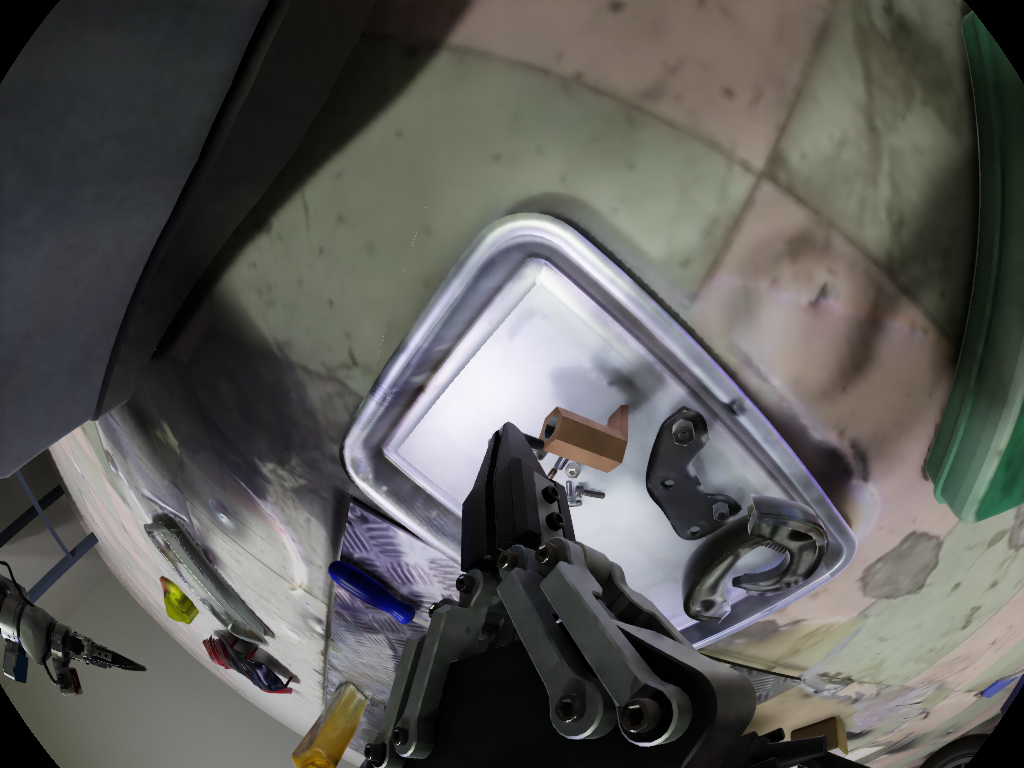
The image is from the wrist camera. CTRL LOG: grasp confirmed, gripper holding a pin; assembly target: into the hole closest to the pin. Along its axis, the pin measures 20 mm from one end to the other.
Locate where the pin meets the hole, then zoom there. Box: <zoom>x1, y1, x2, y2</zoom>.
<zoom>480, 390, 590, 500</zoom>
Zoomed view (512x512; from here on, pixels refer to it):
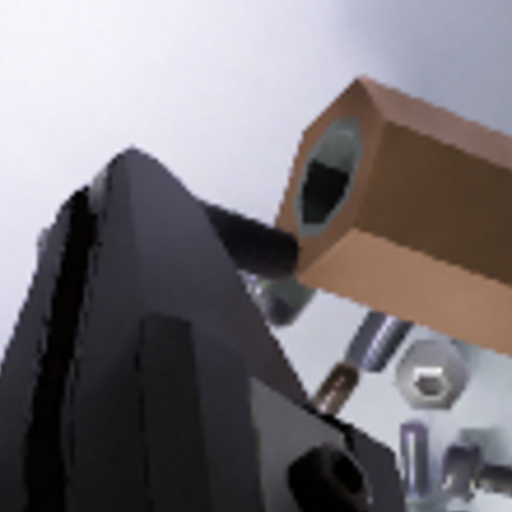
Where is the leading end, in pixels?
(284, 259)
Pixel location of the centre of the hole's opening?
(327, 176)
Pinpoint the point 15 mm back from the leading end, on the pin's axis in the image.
(147, 208)
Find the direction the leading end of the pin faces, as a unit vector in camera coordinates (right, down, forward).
[0.79, 0.36, 0.49]
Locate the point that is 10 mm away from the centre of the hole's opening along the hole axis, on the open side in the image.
(230, 139)
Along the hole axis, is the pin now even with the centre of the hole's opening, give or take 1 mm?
no
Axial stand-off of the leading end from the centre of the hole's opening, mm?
3 mm
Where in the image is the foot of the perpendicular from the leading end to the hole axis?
(296, 164)
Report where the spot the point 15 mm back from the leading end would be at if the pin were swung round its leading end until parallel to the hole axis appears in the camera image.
(131, 202)
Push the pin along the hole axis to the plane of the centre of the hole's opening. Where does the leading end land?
(316, 270)
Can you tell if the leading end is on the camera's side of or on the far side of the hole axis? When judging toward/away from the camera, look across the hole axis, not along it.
camera's side
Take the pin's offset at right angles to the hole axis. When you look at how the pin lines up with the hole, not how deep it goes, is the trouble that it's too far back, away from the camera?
No
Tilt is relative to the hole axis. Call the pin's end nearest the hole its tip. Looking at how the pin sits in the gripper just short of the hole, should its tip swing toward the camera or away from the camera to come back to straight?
Its tip should swing 13° toward the camera.
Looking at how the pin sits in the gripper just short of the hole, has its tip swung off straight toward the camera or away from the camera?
Its tip has swung 13° away from the camera.
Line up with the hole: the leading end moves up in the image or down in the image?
up
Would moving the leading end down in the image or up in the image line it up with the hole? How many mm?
up, 8 mm
